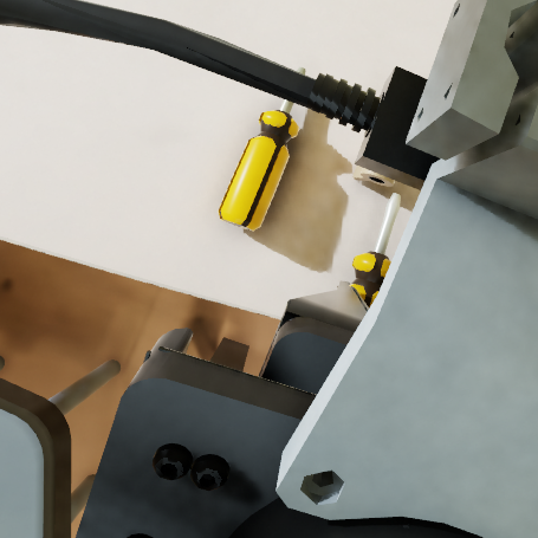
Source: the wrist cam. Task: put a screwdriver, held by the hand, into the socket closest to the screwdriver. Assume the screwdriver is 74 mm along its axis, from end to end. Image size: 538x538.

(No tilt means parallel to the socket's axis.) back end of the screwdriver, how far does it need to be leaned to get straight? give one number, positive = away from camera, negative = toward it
+6.5°
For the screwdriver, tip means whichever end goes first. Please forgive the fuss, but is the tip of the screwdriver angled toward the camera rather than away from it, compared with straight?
No
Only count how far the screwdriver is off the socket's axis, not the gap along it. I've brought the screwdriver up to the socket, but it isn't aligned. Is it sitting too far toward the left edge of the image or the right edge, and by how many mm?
The right edge, 9.4 mm
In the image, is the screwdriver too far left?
No
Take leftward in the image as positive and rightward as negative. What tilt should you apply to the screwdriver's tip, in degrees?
-2.1°
